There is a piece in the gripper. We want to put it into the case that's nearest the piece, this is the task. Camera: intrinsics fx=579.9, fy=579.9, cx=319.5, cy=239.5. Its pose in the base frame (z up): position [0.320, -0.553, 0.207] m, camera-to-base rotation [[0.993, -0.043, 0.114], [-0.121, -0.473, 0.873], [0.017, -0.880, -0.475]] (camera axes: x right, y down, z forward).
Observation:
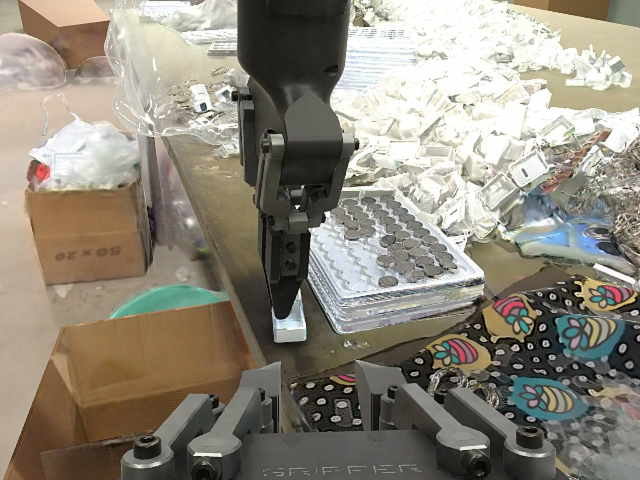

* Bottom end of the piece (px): [281, 312]
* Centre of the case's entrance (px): [288, 315]
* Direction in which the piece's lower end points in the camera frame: [-0.08, 0.88, 0.47]
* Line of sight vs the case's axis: 54°
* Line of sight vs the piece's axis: 54°
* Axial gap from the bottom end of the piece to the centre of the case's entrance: 2.7 mm
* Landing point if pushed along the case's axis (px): [281, 316]
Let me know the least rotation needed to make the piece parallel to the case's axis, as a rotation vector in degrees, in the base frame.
[0, -3, 0]
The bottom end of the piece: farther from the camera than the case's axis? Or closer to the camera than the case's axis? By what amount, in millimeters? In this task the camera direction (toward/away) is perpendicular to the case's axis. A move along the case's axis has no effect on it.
Closer, 1.0 mm
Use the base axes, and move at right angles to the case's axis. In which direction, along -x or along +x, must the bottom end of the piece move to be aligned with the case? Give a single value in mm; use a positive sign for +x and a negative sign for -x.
3.9
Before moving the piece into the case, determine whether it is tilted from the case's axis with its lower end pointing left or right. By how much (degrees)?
Left, 3°
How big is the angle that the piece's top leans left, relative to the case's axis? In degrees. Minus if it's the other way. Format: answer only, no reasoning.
-3
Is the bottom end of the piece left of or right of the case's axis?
Left
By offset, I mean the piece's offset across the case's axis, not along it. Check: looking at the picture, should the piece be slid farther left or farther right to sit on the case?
Farther right
